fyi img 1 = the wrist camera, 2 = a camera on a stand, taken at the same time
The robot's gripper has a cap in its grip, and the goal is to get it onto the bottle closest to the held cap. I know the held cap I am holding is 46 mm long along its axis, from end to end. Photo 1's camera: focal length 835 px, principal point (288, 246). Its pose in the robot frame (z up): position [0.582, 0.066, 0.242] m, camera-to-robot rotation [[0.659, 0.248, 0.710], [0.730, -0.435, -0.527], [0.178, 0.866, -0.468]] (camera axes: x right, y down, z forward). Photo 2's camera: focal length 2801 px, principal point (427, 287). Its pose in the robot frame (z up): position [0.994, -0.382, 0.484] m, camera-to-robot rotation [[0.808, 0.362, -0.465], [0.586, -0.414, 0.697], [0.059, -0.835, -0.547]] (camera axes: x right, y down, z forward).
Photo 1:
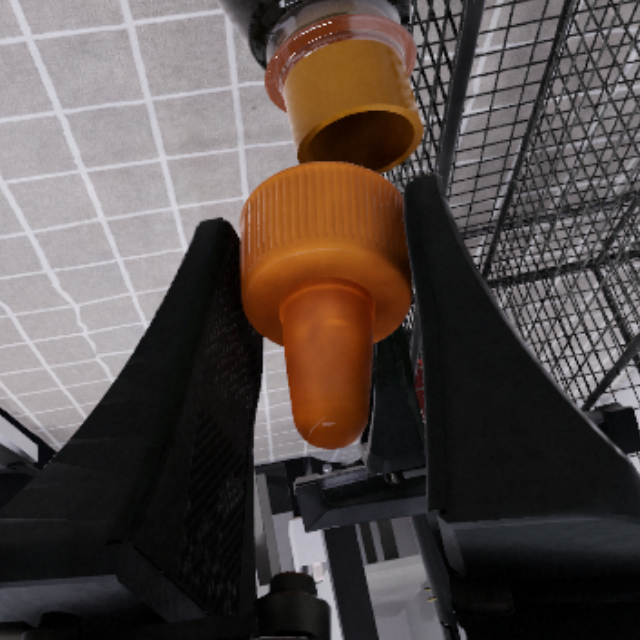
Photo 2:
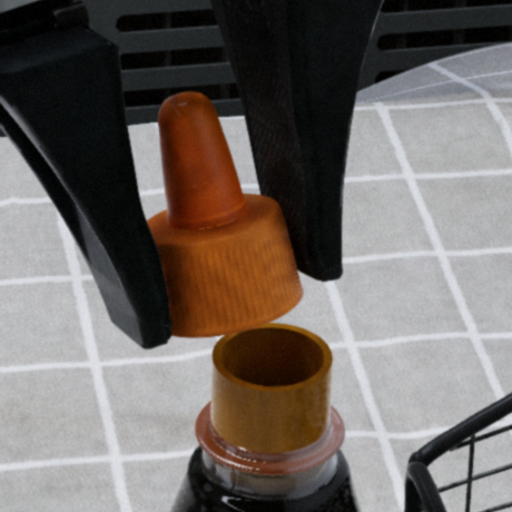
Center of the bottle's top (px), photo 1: (360, 145)
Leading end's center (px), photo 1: (324, 223)
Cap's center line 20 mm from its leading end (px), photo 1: (327, 306)
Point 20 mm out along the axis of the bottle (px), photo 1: (384, 233)
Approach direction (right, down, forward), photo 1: [-0.18, -0.87, 0.47]
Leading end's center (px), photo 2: (227, 308)
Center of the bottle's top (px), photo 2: (272, 356)
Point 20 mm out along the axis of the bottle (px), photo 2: (275, 275)
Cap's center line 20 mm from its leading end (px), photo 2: (208, 216)
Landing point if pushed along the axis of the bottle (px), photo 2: (226, 366)
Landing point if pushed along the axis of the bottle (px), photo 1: (309, 160)
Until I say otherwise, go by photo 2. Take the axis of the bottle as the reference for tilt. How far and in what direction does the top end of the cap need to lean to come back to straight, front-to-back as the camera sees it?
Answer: 13° toward the camera
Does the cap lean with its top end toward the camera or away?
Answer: away
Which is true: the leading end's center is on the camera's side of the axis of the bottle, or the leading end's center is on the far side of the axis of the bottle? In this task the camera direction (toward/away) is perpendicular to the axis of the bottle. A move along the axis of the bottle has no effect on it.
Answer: Camera's side
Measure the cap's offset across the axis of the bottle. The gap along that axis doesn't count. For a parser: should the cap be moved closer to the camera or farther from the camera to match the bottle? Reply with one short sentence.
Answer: It should be moved farther from the camera.
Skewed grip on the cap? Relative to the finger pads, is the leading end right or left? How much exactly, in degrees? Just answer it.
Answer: 3 degrees left
